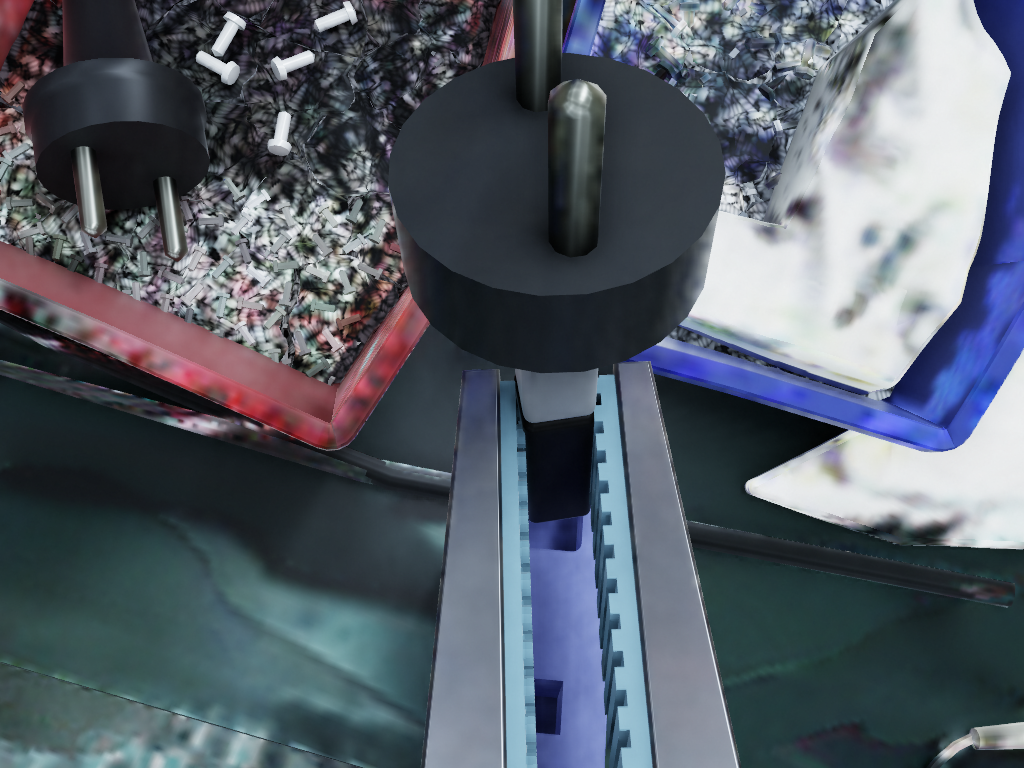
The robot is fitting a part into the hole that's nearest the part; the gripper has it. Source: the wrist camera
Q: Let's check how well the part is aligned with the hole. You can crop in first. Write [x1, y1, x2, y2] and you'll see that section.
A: [430, 330, 730, 630]
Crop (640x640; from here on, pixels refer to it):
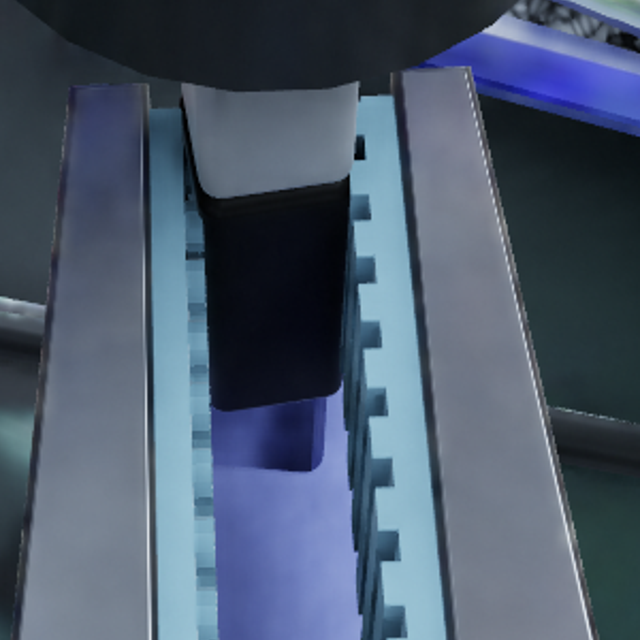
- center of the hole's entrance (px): (254, 398)
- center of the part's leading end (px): (265, 349)
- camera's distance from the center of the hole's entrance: 17.3 cm
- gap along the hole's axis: 17.4 mm
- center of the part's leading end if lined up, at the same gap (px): (270, 310)
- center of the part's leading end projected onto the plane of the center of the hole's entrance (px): (249, 434)
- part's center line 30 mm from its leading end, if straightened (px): (303, 154)

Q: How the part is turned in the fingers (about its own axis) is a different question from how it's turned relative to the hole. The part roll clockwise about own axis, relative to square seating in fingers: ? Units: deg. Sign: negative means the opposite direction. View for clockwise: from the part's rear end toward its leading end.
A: -7

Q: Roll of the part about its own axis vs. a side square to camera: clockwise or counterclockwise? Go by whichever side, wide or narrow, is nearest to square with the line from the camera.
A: counterclockwise

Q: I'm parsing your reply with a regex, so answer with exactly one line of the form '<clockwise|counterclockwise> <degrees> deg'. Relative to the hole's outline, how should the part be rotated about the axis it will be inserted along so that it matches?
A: clockwise 13 deg

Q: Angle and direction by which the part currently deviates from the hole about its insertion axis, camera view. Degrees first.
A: 13° counterclockwise

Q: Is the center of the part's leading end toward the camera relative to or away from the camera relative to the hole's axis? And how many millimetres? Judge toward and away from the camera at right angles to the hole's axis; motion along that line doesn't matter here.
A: toward, 3.0 mm

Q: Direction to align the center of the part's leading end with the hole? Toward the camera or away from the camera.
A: away

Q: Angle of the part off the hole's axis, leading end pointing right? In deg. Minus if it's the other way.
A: 5

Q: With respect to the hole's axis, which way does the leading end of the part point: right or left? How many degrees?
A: right, 5°

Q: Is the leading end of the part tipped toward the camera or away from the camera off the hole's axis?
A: toward

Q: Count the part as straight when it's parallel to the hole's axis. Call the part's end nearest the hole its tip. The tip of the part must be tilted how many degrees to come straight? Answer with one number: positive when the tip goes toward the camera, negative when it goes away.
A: -4°
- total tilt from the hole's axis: 6°
